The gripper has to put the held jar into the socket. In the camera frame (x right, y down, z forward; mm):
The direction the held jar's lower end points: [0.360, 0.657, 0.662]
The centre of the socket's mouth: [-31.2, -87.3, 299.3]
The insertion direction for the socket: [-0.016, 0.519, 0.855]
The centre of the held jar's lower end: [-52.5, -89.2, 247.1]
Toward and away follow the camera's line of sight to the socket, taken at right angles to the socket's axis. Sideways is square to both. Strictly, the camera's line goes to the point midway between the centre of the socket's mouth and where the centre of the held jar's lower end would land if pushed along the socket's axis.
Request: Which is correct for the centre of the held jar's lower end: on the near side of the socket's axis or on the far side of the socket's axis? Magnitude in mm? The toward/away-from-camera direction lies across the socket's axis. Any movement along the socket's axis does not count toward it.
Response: 21.3 mm to the near side
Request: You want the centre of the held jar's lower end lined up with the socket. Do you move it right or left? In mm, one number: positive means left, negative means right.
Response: -26.2
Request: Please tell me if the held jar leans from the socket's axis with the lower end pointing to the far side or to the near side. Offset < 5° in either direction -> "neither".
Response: near side
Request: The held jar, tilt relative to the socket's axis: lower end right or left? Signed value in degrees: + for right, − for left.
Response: 19
